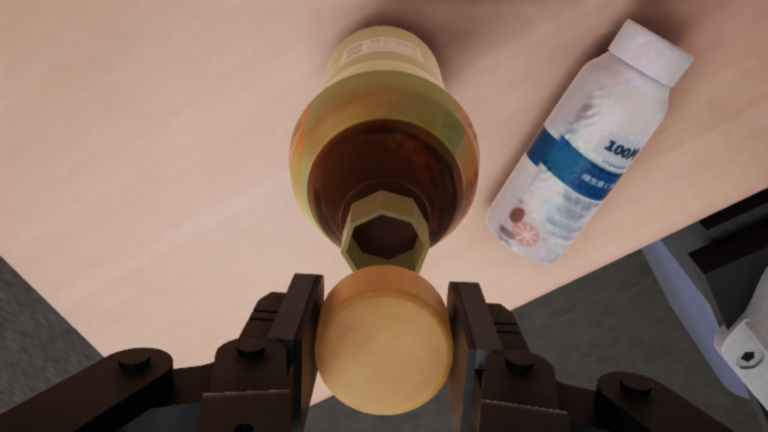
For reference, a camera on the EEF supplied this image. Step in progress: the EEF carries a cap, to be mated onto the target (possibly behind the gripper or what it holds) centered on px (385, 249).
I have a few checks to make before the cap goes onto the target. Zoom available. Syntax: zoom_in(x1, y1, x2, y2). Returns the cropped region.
zoom_in(250, 112, 570, 432)
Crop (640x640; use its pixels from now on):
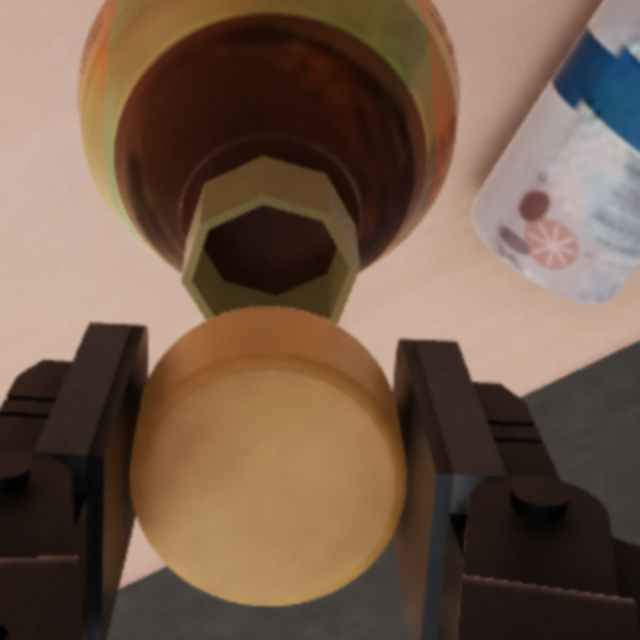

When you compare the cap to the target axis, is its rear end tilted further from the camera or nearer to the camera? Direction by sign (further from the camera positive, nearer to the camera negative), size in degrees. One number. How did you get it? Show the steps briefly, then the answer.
If it were straight, the cap would be seen about 37° from end-on
It's seen about 25° from end-on
Its rear end leans 37 - 25 = 12° nearer to the camera, so its leading end points further from the camera
Answer: -12

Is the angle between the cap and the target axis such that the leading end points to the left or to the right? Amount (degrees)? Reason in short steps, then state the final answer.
Leading end at (267, 424)
10 mm back along its center line: (267, 462)
If it were straight, that would be at (267, 478)
The difference has a component of 0.2 px to the left
At about 8.88 px/mm, that's 0.2 / 8.88 = 0.0 mm
Its rear end leans asin(0.0 / 10) = 0° that way
Answer: 0°
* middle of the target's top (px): (271, 274)
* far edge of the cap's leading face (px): (267, 539)
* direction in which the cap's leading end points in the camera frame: [0.01, -0.27, 0.96]
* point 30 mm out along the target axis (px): (270, 397)
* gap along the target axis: 35.3 mm
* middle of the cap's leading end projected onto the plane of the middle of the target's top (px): (268, 275)
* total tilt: 12°
